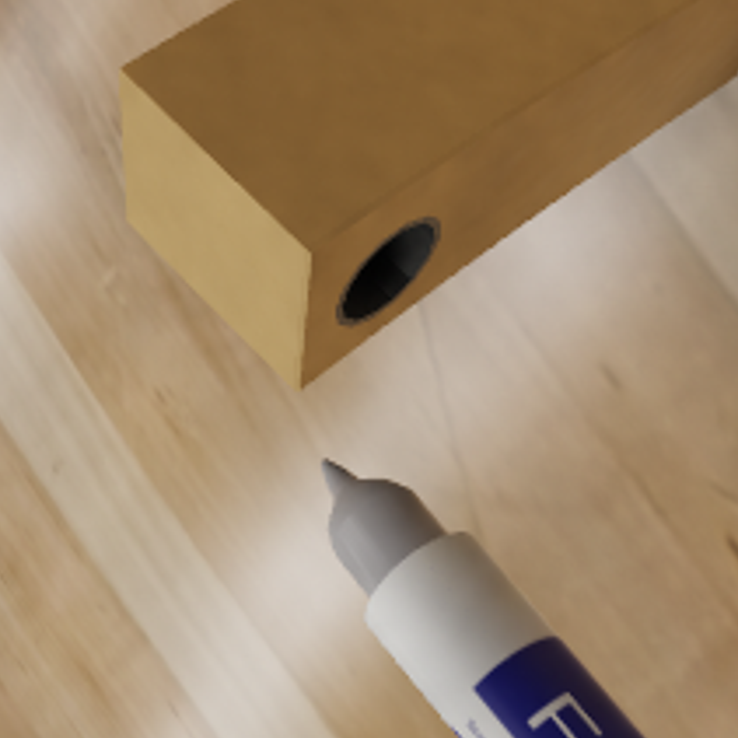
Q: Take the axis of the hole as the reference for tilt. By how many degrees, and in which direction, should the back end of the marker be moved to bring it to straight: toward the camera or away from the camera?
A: 10.9°, away from the camera
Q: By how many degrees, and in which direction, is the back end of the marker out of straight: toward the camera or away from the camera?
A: 10.9°, toward the camera
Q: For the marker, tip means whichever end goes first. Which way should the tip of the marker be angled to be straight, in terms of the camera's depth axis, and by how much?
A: Toward the camera, 10.9°
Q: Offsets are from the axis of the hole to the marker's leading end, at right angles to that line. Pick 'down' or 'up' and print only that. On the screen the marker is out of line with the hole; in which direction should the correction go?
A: up
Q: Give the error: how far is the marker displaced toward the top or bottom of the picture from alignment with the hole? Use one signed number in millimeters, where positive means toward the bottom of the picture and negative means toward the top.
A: +15.6 mm
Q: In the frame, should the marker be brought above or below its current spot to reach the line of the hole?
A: Above
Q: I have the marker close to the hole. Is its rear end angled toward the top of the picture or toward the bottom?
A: Bottom
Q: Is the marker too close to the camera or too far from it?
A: Too far
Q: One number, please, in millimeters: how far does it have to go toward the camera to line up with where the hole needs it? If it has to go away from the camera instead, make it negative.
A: +6.8 mm
